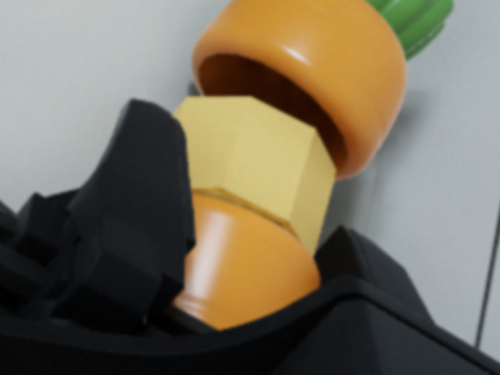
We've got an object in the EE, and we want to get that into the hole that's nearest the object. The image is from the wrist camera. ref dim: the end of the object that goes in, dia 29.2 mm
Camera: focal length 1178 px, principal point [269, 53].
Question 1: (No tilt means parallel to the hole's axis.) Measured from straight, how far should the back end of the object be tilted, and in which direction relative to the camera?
9°, away from the camera
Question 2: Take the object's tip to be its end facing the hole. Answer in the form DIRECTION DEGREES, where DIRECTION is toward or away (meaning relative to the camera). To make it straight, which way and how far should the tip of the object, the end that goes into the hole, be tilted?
toward 9
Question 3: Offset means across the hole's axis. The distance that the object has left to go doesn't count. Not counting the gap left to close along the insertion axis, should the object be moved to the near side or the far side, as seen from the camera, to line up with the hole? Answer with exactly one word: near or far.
near
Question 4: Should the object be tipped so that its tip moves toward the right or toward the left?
Its tip should move toward the right.
